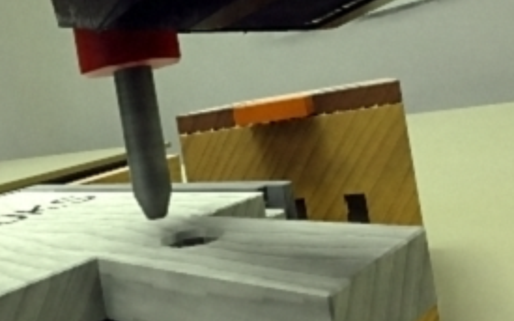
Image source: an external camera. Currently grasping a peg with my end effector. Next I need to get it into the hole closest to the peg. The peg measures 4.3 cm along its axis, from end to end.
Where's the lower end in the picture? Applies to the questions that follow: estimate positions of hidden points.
x=157, y=218

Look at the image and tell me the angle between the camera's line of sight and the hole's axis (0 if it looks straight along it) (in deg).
76°

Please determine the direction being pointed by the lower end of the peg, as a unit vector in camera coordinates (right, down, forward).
[0.17, 0.99, -0.02]

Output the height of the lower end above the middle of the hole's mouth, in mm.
2 mm

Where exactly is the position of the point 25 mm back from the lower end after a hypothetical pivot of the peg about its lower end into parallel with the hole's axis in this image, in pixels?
x=129, y=55

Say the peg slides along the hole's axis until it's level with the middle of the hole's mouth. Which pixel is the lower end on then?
x=159, y=233

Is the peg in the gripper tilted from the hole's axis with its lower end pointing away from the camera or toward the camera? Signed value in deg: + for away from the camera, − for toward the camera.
-1

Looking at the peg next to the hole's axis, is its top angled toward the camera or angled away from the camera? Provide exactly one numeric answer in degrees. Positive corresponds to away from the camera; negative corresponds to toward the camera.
+1

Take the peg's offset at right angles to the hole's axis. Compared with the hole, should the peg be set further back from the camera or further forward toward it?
Further forward

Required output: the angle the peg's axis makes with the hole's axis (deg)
1°
